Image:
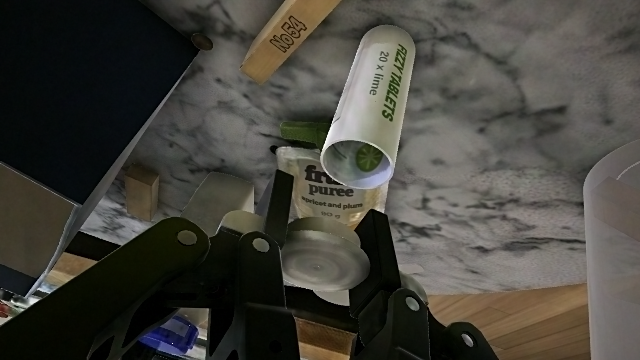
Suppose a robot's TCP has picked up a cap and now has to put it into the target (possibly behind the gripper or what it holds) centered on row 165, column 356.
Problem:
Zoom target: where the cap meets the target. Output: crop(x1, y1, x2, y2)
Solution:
crop(200, 110, 440, 350)
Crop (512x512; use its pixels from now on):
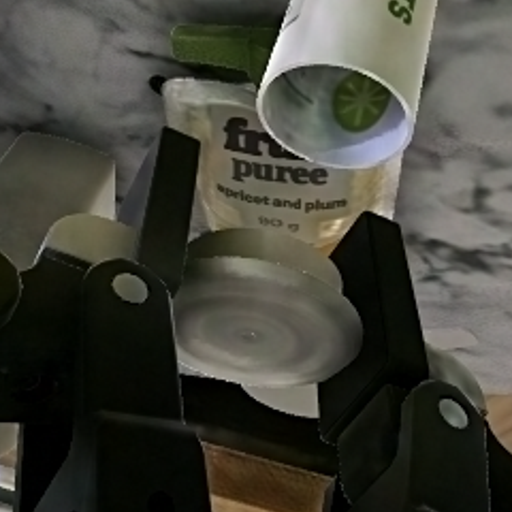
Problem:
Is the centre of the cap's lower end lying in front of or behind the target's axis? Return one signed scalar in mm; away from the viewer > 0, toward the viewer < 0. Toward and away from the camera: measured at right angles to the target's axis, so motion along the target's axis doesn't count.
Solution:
2.5
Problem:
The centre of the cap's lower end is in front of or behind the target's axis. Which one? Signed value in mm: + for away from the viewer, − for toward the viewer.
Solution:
2.5
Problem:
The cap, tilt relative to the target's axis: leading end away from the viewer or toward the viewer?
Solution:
away
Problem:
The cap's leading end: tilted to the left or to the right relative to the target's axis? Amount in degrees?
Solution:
left, 6°
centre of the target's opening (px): (333, 118)
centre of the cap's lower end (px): (259, 278)
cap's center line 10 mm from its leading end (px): (249, 331)
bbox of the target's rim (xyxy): [261, 63, 408, 165]
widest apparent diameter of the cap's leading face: 166 px
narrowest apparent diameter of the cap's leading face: 90 px
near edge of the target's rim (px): (348, 67)
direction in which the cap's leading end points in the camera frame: [0.15, -0.74, 0.65]
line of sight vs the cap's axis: 58°
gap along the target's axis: 35.5 mm
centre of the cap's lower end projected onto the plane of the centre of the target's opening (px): (305, 119)
